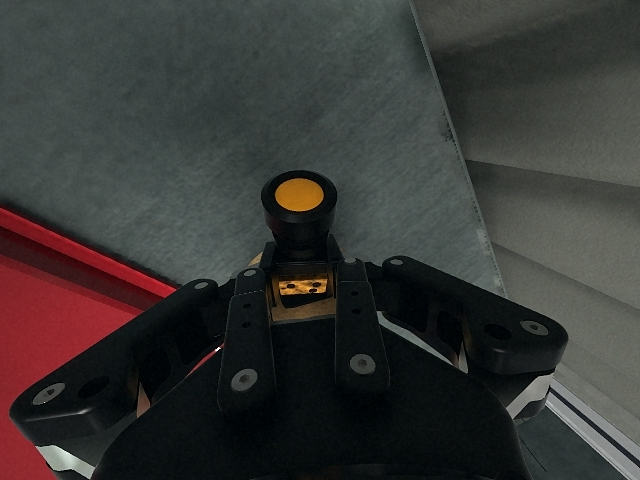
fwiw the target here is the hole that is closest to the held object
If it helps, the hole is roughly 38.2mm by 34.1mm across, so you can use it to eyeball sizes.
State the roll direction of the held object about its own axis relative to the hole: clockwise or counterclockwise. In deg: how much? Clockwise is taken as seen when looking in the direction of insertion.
clockwise, 13.1°

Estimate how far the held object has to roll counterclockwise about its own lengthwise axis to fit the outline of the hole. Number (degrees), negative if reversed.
+13.1

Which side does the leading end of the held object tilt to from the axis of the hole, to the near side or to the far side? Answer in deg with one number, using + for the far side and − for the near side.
+12.9

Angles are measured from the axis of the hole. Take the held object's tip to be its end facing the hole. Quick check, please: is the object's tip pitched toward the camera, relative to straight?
No

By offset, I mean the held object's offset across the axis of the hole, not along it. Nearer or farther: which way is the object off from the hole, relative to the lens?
Nearer

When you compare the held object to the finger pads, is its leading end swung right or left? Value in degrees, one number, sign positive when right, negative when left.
-3.1

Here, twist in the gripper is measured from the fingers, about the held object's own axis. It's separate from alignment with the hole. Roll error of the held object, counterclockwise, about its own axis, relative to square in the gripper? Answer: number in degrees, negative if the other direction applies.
-2.0

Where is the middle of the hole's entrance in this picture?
[303, 279]

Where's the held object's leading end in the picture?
[302, 270]

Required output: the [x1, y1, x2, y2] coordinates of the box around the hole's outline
[274, 256, 334, 307]

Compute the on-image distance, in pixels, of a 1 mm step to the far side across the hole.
1.1

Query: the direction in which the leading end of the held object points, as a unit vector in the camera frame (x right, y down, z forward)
[-0.04, 0.59, 0.81]

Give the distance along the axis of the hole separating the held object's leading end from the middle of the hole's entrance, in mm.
14.9 mm

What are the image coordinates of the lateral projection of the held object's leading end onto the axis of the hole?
[302, 265]

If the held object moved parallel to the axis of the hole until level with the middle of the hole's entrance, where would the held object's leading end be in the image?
[303, 285]

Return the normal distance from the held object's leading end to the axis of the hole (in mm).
5.2 mm
